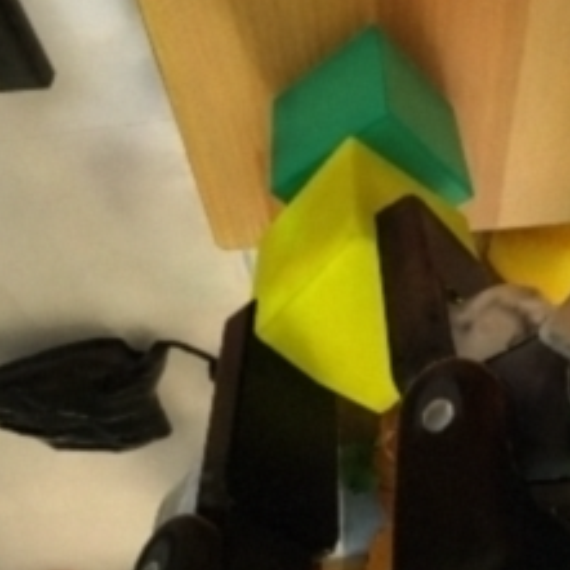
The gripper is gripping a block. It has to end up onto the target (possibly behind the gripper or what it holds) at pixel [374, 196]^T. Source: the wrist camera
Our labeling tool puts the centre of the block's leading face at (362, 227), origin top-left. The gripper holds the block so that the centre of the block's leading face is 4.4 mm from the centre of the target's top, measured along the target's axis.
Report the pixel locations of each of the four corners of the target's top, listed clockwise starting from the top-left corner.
(267, 194), (386, 112), (476, 198), (364, 263)

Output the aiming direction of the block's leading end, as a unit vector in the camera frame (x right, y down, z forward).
[-0.06, -0.59, 0.80]

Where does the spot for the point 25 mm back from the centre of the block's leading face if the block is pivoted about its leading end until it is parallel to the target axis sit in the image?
(372, 336)

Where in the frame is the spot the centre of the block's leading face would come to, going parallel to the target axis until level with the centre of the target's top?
(361, 211)

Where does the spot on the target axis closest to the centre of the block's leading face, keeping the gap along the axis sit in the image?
(375, 212)

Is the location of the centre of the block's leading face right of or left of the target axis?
left

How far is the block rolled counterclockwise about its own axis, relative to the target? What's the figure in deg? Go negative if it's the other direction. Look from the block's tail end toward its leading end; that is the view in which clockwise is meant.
11

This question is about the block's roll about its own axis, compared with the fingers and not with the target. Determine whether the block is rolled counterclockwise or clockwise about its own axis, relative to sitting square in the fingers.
counterclockwise

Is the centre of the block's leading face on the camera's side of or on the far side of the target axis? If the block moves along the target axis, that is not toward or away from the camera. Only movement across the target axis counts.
far side

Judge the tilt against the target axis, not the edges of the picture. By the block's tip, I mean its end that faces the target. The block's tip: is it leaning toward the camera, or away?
away
